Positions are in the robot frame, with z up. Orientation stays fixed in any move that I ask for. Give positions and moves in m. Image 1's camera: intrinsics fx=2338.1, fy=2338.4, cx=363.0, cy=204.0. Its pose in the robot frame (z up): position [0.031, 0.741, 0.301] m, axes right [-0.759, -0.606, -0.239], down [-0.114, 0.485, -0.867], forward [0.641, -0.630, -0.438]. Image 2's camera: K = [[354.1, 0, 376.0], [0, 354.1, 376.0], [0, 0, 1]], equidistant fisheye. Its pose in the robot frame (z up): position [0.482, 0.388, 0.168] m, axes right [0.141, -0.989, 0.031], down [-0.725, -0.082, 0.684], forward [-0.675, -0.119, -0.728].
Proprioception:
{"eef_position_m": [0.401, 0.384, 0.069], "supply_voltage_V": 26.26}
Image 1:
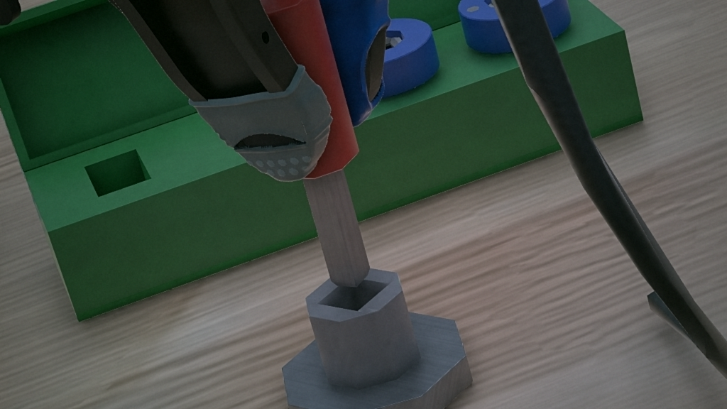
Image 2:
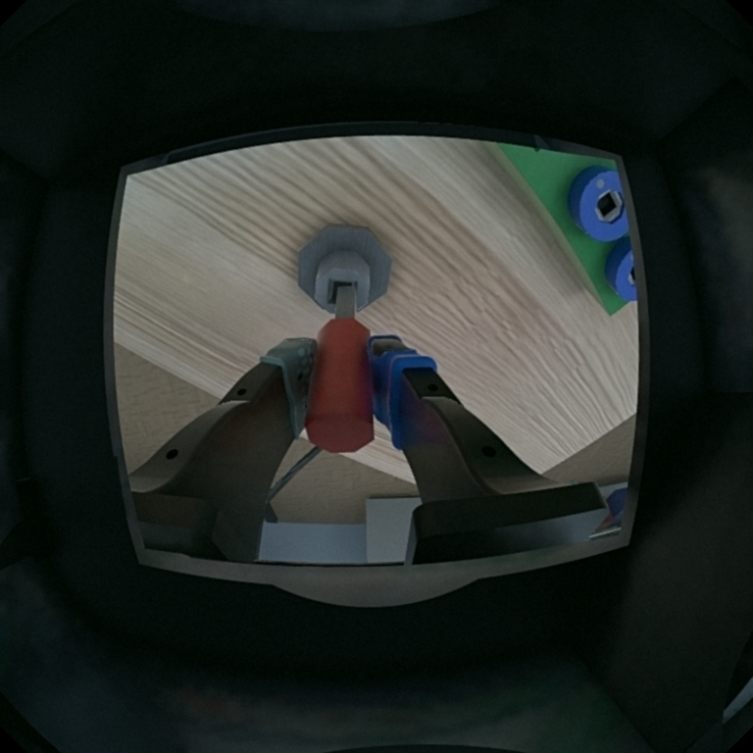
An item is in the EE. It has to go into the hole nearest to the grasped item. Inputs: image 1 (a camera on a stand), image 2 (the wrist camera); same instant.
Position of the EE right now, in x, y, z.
[0.401, 0.384, 0.069]
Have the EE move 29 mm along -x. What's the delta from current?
[-0.029, 0.000, 0.000]
